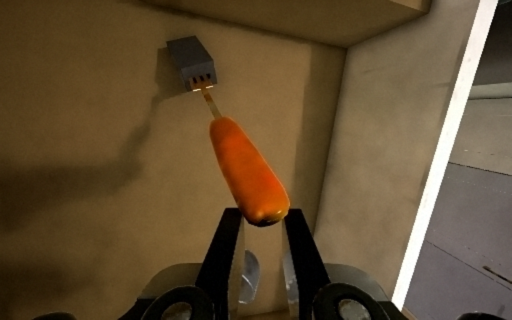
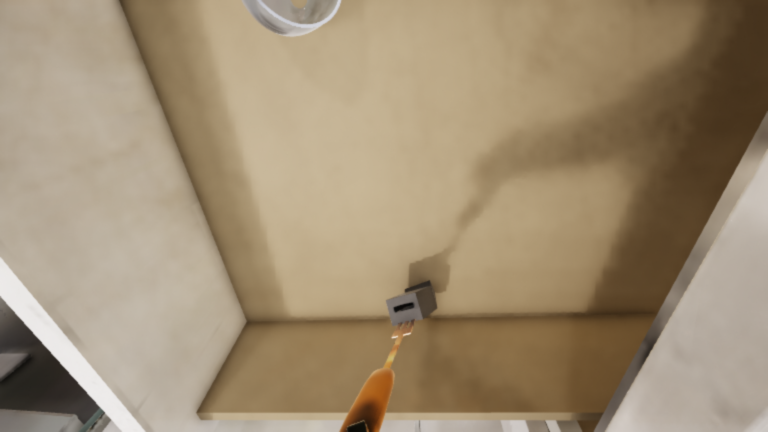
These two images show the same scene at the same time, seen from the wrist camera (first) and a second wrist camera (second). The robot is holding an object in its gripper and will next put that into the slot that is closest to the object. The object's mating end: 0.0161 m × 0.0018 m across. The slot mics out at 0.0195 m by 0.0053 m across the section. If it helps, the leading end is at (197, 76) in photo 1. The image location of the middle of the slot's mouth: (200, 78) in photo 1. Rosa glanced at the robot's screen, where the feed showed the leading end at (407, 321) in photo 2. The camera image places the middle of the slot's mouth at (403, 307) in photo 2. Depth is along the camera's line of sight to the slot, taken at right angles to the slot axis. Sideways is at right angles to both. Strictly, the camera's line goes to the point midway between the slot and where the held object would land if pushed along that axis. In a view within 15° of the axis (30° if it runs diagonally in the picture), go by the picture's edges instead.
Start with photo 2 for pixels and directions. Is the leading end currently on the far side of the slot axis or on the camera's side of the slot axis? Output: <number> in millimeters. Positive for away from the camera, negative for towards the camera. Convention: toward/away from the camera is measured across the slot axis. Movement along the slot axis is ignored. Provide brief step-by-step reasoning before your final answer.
Photo 2: leading end at (407, 321), slot at (403, 307)
Photo 1: leading end at (197, 76), slot at (200, 78)
Let g be the gap along the axis, d the offset away from photo 2's camera, and s the offset downward in photo 2
s ≈ 11.5 mm
In photo 2 it looks 2.6 mm out along the axis: 0.37 g + 0.93 d - 0.05 s = 2.6
In photo 1 it looks -2.6 mm out along the axis: 0.55 g + 0.02 d - 0.84 s = -2.6
Solving: g = 12.9 mm, d = -1.7 mm
Answer: -1.7

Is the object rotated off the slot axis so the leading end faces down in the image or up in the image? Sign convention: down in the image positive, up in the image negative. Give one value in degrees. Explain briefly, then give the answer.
Leading end at (407, 321)
50 mm back along its center line: (393, 352)
If it were straight, that would be at (384, 336)
The difference has a component of 18.3 px down in the image
At about 1.55 px/mm, that's 18.3 / 1.55 = 11.8 mm
Its tail end leans asin(11.8 / 50) = 14° that way, so its leading end points up in the image
Answer: -14

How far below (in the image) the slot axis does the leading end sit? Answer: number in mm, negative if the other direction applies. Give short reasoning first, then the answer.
Leading end at (407, 321), slot at (403, 307)
Gap along the axis ≈ 12.8 mm
Pushed straight in, it lands at (411, 318)
Its miss has a component of 13.5 px down in the image
Scale that way ≈ 1.18 px/mm
Offset = 13.5 / 1.18 = 11.4 mm
Answer: 11.4
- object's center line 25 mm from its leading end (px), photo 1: (202, 86)
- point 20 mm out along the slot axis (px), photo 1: (207, 90)
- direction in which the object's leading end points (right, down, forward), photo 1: [-0.38, -0.60, 0.70]
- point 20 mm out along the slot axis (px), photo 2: (395, 311)
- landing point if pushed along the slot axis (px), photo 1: (192, 69)

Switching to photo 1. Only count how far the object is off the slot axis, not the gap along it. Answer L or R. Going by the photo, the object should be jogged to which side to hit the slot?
R

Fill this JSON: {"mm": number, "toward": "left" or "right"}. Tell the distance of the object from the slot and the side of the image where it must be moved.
{"mm": 1.6, "toward": "right"}
